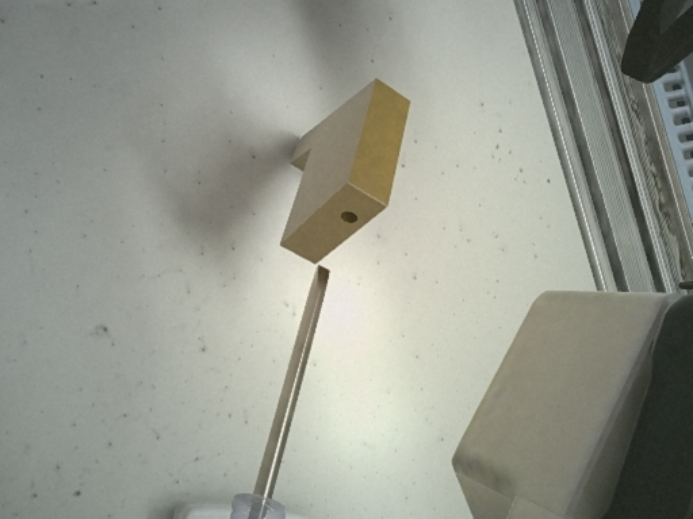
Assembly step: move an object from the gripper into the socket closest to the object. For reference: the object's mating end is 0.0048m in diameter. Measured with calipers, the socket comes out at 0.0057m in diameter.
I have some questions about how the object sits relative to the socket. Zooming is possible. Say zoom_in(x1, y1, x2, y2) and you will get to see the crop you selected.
zoom_in(260, 180, 440, 360)
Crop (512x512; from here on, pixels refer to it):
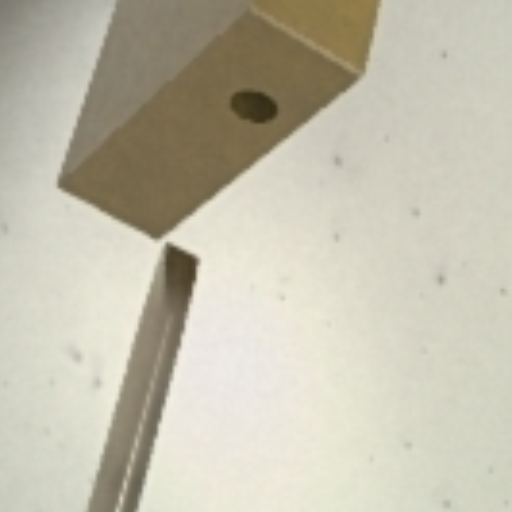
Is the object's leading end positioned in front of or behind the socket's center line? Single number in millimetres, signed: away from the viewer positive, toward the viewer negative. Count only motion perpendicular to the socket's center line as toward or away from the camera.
2.1
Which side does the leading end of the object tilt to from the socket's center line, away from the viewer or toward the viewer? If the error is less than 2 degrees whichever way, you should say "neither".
neither
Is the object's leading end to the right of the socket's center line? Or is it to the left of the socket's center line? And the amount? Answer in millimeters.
Left, 3.6 mm
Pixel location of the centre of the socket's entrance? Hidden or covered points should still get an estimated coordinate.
(254, 106)
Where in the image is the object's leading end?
(181, 250)
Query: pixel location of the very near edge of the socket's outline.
(258, 91)
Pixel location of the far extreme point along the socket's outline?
(249, 121)
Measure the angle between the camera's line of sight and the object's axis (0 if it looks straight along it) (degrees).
56 degrees
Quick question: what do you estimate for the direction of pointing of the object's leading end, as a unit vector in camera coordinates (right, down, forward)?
[0.20, -0.80, 0.57]
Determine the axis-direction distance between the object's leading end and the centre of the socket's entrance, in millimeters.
20.0 mm
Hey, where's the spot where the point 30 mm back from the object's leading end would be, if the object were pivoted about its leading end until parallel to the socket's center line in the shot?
(115, 495)
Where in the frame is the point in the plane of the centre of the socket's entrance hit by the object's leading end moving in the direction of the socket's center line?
(220, 109)
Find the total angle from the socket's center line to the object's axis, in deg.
0 degrees
